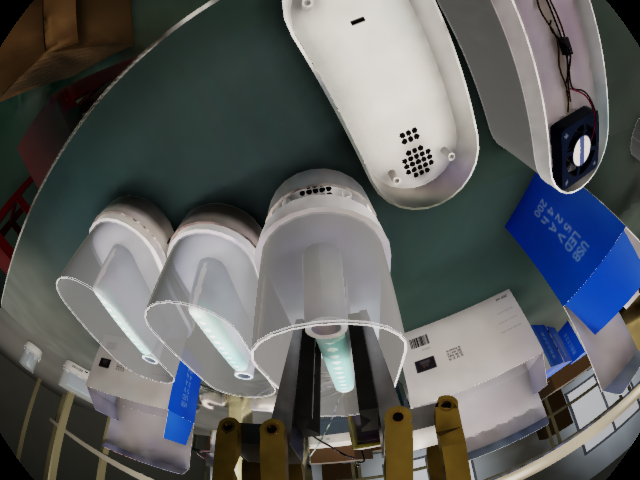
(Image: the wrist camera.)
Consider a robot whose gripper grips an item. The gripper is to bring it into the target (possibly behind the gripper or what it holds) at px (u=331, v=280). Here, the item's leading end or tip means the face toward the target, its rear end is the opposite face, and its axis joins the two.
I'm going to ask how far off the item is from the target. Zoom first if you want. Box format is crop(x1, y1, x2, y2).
crop(140, 90, 510, 460)
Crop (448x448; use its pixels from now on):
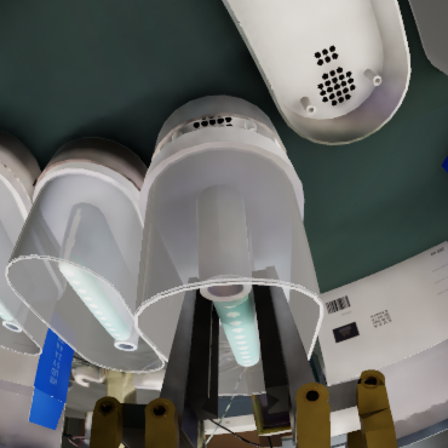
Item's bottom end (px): [232, 249]
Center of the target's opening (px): [231, 230]
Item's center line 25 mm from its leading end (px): [235, 283]
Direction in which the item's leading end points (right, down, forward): [-0.04, -0.65, 0.76]
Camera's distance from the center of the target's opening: 21.7 cm
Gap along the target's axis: 23.6 mm
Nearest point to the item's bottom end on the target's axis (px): [234, 257]
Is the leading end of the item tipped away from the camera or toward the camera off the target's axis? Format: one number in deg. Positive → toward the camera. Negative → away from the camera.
1
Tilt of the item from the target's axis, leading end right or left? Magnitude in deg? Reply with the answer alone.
Right, 1°
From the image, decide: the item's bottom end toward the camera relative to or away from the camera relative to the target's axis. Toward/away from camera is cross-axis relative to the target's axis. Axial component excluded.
Toward
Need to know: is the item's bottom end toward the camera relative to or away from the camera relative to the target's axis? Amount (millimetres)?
Toward, 9.2 mm
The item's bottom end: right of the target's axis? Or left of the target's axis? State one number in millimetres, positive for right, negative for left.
-0.6
